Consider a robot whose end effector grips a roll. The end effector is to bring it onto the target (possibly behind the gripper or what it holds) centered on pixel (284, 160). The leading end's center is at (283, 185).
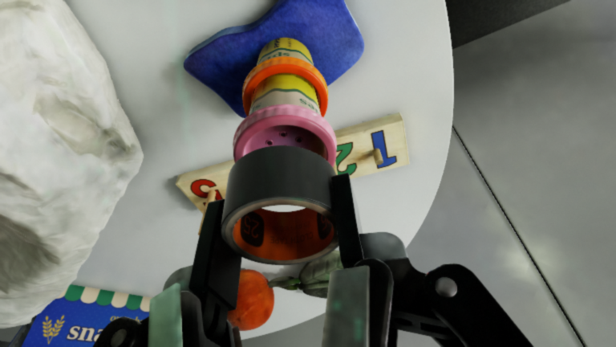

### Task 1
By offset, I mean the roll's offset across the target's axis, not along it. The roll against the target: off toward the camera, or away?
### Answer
toward the camera

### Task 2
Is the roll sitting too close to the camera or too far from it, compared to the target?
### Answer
Too close
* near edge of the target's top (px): (285, 116)
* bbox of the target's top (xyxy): [233, 117, 334, 193]
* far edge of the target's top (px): (284, 194)
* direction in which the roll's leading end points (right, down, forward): [-0.05, -0.72, 0.69]
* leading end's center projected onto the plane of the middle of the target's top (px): (284, 154)
